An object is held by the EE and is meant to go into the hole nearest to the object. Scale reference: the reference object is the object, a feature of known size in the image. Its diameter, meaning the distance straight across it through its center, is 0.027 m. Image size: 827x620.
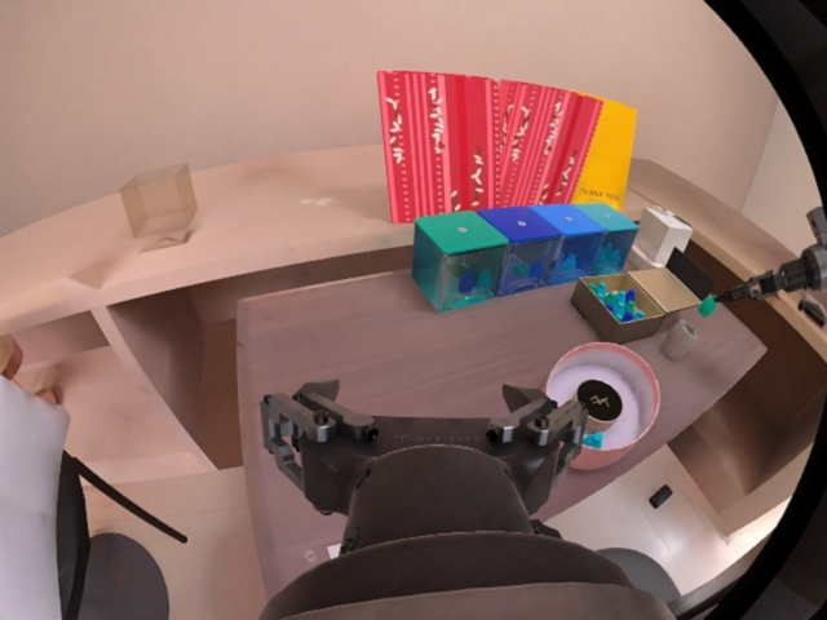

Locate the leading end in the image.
(701, 313)
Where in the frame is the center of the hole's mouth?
(689, 329)
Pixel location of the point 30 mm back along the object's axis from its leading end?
(712, 301)
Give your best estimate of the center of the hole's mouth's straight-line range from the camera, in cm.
70.4 cm
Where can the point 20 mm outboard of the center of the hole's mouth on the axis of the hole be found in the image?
(696, 321)
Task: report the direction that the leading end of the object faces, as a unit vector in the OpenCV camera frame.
[-0.36, 0.65, 0.67]
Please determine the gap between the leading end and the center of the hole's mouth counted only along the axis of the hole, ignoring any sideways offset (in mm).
37 mm
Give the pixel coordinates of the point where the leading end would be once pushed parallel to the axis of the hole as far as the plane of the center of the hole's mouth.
(687, 327)
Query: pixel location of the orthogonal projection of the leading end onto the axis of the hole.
(703, 315)
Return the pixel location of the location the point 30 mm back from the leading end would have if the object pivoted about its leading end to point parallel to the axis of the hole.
(712, 301)
